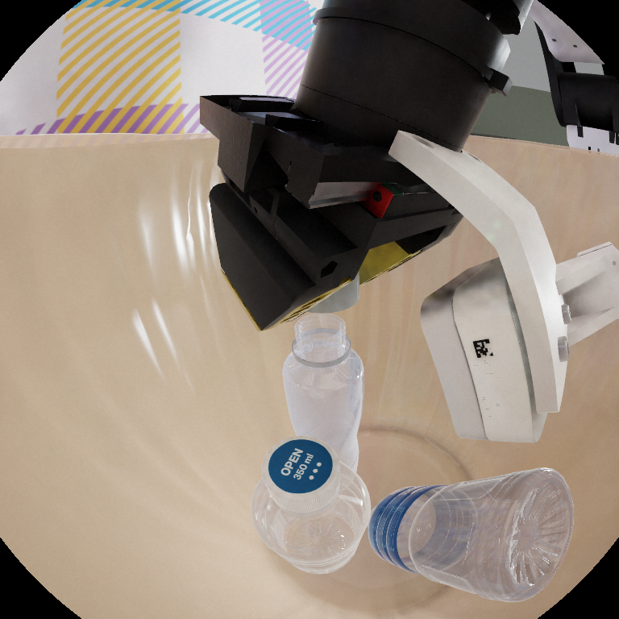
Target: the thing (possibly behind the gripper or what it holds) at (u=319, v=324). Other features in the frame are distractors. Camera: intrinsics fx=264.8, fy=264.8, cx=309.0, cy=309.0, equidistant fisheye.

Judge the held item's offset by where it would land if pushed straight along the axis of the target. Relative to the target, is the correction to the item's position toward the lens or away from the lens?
Away from the lens
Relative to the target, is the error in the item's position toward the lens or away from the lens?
Toward the lens
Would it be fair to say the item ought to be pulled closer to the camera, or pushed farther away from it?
pushed
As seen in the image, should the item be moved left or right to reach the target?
Left
